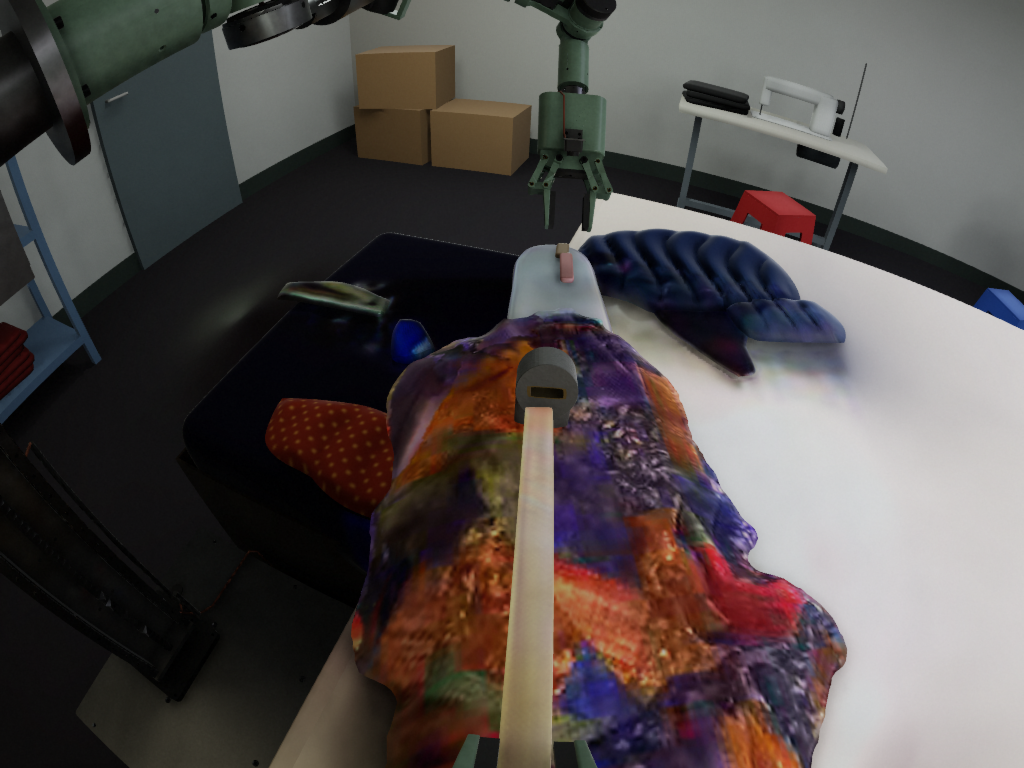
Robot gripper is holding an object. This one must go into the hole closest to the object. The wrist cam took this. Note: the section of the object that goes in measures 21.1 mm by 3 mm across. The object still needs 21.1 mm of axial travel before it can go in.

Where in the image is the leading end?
(539, 408)

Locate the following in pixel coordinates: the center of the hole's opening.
(546, 392)

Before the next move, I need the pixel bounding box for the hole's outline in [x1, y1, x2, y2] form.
[530, 387, 563, 398]

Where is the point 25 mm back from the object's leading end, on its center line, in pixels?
(538, 426)

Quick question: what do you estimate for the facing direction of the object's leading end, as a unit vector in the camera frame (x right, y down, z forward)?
[0.06, -0.49, 0.87]

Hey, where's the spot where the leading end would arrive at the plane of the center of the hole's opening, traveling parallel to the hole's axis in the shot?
(539, 394)

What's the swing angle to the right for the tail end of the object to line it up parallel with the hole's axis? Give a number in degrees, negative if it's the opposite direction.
1

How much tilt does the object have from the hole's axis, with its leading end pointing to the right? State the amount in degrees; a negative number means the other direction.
1

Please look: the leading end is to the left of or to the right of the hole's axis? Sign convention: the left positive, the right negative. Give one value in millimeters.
6

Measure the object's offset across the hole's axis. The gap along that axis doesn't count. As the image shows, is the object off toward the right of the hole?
No

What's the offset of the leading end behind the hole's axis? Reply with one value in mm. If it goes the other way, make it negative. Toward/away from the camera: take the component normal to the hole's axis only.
1

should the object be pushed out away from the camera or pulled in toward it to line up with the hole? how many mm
pulled in toward the camera, 1 mm

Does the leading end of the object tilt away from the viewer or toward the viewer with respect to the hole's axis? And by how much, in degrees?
Toward, 1°
